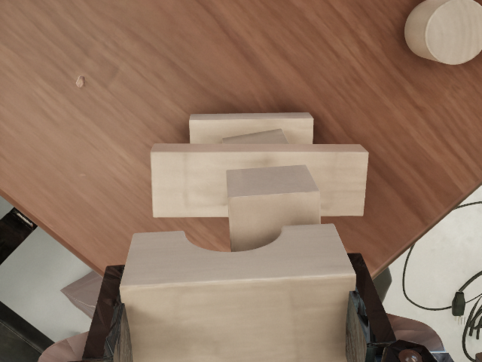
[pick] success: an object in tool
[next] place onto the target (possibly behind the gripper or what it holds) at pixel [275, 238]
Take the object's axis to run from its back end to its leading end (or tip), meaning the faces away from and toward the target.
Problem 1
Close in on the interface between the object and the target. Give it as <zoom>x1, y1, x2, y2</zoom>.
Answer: <zoom>90, 82, 370, 362</zoom>
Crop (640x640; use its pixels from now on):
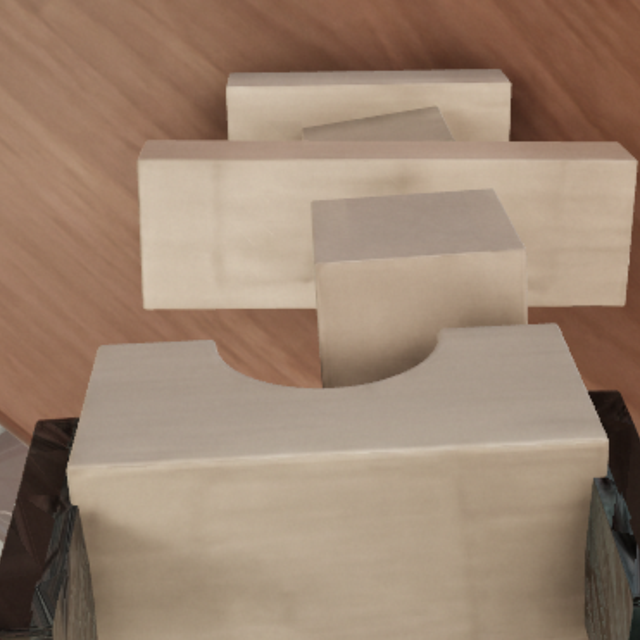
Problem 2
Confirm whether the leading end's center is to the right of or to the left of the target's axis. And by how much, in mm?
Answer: left, 14.0 mm
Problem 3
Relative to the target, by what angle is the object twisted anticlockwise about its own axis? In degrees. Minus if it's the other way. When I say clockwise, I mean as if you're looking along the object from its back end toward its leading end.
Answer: -2
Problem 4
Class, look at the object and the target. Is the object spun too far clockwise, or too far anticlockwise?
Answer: clockwise
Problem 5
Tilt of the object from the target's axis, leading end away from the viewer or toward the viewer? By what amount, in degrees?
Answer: toward, 6°
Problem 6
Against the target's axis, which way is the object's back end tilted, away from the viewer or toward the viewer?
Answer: away
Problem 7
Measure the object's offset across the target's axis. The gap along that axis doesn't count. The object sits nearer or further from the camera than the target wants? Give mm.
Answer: Further, 5.8 mm.
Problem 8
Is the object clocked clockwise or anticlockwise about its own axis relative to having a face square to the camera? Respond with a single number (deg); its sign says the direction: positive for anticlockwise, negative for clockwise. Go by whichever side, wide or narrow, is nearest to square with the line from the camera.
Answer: -2
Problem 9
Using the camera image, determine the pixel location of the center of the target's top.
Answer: (425, 358)
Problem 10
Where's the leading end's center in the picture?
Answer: (332, 425)
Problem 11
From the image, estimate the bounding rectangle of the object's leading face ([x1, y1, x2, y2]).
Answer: [96, 320, 558, 525]
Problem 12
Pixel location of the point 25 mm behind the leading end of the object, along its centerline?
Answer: (341, 541)
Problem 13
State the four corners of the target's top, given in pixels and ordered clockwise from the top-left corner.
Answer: (311, 262), (529, 247), (532, 448), (325, 463)
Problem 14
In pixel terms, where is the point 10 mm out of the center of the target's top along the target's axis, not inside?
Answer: (432, 389)
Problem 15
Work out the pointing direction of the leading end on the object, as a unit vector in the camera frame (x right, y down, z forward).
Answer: [-0.05, -0.41, 0.91]
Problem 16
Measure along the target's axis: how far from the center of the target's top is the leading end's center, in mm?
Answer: 4.3 mm
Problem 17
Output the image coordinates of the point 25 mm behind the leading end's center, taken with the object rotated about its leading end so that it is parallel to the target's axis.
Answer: (339, 523)
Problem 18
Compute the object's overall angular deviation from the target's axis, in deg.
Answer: 6°
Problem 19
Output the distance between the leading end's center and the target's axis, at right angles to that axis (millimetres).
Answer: 15.2 mm
